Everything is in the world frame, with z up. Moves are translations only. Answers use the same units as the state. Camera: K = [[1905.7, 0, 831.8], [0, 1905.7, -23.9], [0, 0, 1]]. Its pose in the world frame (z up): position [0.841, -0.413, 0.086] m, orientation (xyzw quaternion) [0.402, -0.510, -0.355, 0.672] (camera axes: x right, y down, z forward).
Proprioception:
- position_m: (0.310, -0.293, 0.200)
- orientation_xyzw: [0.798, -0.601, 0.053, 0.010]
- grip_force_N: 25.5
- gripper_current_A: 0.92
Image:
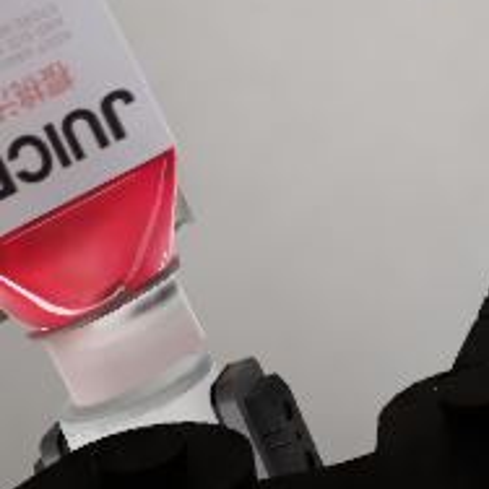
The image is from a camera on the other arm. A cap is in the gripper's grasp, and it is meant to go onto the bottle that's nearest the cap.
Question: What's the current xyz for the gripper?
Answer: (0.310, -0.293, 0.200)
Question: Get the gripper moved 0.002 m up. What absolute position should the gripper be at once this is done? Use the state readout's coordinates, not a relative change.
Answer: (0.310, -0.293, 0.202)
